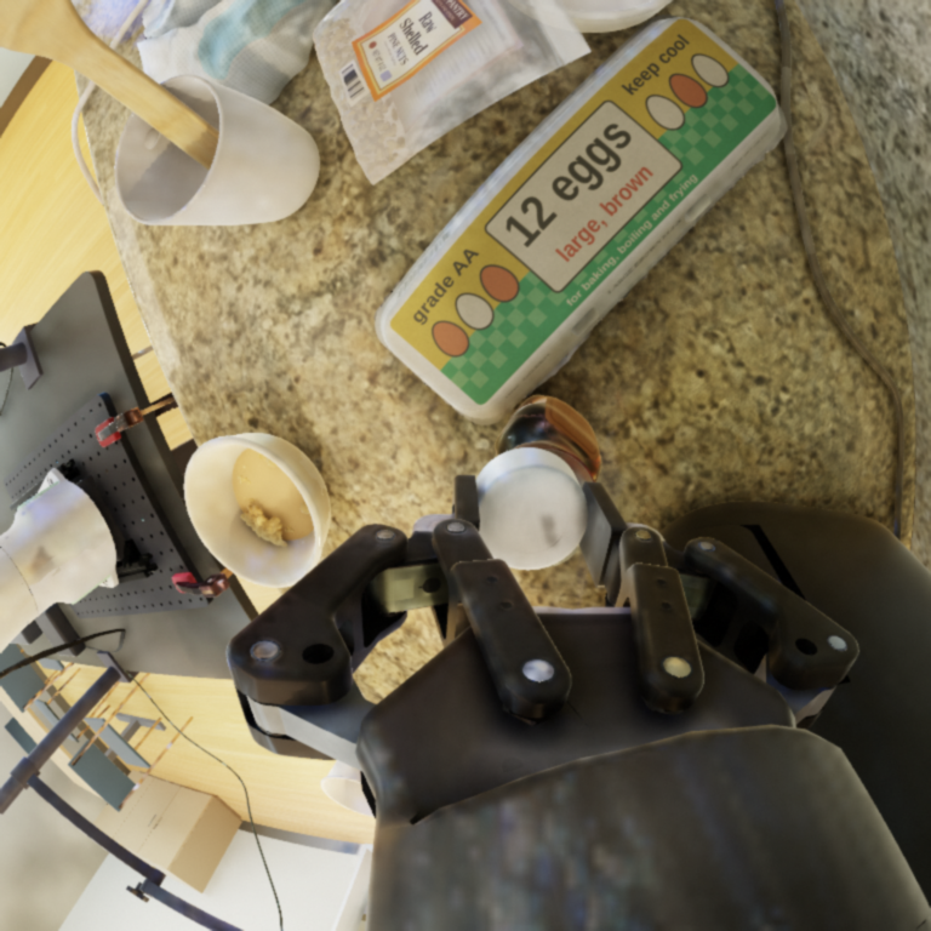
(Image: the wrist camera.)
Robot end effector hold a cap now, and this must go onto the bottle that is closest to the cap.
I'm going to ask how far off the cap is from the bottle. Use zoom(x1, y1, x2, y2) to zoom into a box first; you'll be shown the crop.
zoom(350, 370, 670, 690)
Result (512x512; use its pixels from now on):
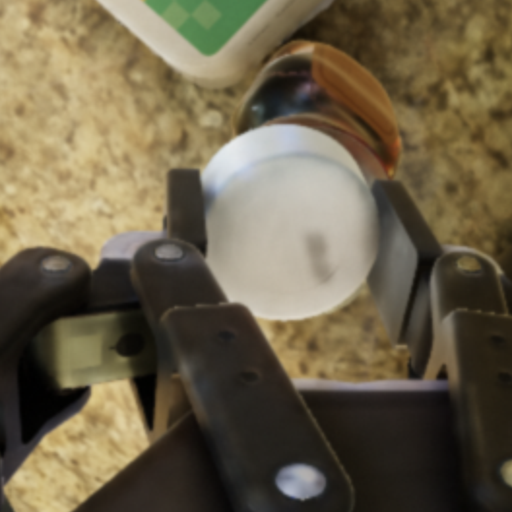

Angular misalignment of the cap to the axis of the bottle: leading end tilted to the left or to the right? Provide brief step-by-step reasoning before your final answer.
Leading end at [281, 209]
10 mm back along its center line: [286, 225]
If it were straight, that would be at [277, 229]
The difference has a component of 8.1 px to the right
At about 4.51 px/mm, that's 8.1 / 4.51 = 1.8 mm
Its rear end leans asin(1.8 / 10) = 10° that way, so its leading end points to the left
Answer: Left

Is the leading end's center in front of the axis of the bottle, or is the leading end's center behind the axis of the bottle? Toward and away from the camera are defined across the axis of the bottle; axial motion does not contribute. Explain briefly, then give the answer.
Leading end at [281, 209], bottle at [304, 262]
Gap along the axis ≈ 15.7 mm
Pushed straight on, it lands at [285, 180]
Its miss has a component of 78.7 px toward the viewer
Scale that way ≈ 3.42 px/mm
Offset = 78.7 / 3.42 = 23.0 mm
Answer: In front

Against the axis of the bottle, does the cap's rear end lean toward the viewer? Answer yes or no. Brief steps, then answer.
Leading end at [281, 209]
10 mm back along its center line: [286, 225]
If it were straight, that would be at [277, 229]
The difference has a component of 4.6 px toward the viewer
At about 3.97 px/mm, that's 4.6 / 3.97 = 1.2 mm
Its rear end leans asin(1.2 / 10) = 7° that way, so its leading end points away from the viewer
Answer: Yes

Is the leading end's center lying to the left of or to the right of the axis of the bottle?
Left

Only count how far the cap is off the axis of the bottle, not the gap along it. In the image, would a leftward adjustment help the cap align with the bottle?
No

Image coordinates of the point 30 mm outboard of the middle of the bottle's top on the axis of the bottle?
[297, 328]
